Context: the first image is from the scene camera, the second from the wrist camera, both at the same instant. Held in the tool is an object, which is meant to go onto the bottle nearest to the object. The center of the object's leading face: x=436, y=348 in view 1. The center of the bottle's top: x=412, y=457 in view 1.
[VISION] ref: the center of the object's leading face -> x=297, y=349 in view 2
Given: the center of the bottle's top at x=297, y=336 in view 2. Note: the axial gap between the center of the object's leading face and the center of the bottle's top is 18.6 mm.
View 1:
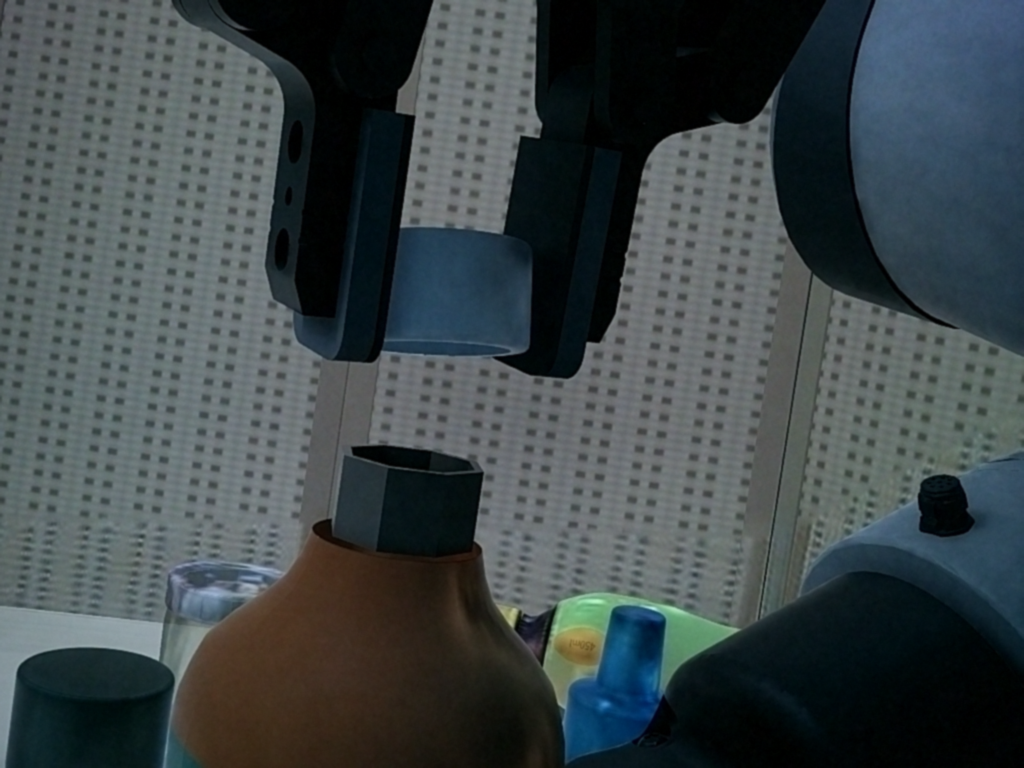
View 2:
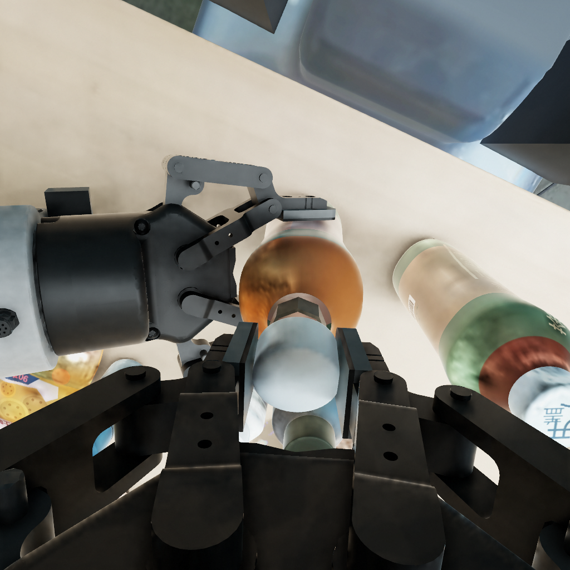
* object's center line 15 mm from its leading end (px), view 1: x=440, y=255
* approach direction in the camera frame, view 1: [-0.15, 0.98, 0.11]
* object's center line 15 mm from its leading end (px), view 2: x=296, y=377
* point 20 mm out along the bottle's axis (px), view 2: x=296, y=359
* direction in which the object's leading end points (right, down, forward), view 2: [0.04, -0.50, 0.86]
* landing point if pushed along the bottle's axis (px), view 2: x=298, y=328
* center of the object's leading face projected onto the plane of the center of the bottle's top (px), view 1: x=420, y=462
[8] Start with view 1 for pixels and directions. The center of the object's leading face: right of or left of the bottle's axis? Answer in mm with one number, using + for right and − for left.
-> 1.4
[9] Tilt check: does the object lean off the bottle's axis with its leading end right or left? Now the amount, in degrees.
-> right, 6.0°
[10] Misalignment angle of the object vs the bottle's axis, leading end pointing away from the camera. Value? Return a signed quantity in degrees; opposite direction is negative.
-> -10.6
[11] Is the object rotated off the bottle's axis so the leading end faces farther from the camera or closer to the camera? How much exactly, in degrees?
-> closer, 10.6°
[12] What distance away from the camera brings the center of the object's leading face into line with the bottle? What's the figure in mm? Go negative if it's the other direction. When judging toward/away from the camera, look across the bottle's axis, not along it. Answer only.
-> 3.2
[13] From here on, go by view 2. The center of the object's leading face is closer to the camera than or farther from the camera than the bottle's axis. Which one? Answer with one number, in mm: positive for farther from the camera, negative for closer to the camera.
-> -3.5
